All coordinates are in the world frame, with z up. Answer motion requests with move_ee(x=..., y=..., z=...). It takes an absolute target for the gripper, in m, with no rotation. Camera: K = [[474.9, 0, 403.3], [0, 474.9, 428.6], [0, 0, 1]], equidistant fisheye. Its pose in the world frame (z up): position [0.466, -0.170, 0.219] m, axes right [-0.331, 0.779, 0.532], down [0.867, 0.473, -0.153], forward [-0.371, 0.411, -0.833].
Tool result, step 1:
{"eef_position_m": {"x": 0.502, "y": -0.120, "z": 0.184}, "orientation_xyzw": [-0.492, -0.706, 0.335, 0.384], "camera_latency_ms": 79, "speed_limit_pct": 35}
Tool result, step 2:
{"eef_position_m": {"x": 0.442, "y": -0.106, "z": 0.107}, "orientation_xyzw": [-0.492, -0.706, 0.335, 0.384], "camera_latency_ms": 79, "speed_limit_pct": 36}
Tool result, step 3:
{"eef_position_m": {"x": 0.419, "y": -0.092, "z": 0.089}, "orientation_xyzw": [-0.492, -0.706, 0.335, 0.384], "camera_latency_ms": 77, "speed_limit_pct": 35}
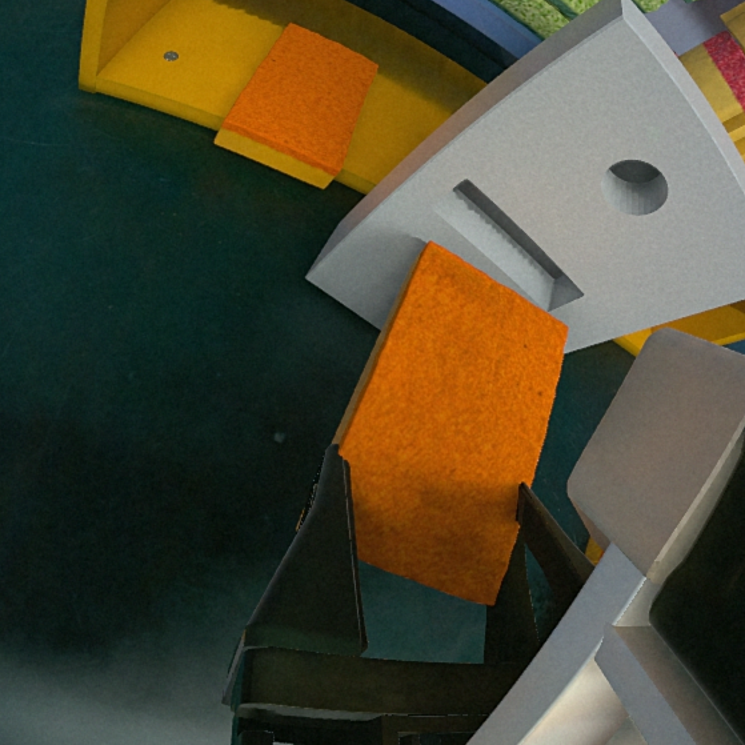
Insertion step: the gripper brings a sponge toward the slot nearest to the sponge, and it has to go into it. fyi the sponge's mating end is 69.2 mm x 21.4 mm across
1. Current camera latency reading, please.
77 ms
